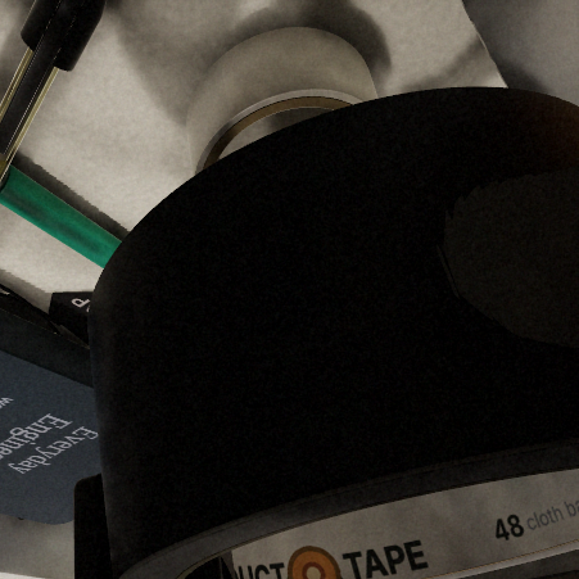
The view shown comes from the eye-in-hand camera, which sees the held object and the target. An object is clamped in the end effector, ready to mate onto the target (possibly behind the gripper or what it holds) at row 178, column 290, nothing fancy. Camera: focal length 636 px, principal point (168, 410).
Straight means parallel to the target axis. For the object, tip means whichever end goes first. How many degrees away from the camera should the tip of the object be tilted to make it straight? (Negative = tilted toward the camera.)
4°
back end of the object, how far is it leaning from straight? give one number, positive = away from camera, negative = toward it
+4°
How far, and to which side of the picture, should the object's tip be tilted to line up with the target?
3° to the right
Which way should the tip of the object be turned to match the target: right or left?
Right
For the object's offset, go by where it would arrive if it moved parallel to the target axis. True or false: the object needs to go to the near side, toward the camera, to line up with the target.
False
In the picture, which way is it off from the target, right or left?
right
